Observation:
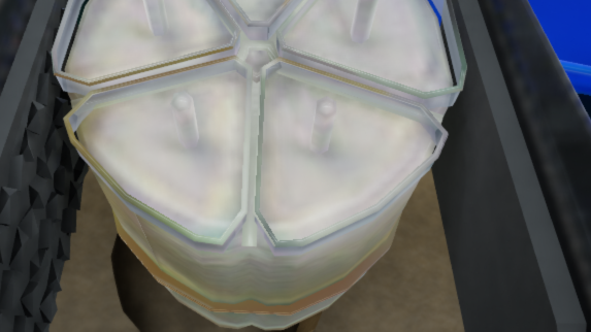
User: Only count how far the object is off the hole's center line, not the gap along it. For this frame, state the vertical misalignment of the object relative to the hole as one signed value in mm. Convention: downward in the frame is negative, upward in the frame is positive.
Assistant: +3.4 mm
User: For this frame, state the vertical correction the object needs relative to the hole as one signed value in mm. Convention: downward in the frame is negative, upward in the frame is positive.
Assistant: -3.4 mm
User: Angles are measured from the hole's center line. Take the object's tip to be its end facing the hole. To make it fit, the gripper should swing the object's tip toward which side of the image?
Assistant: Left
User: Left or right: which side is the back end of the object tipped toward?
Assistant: Left
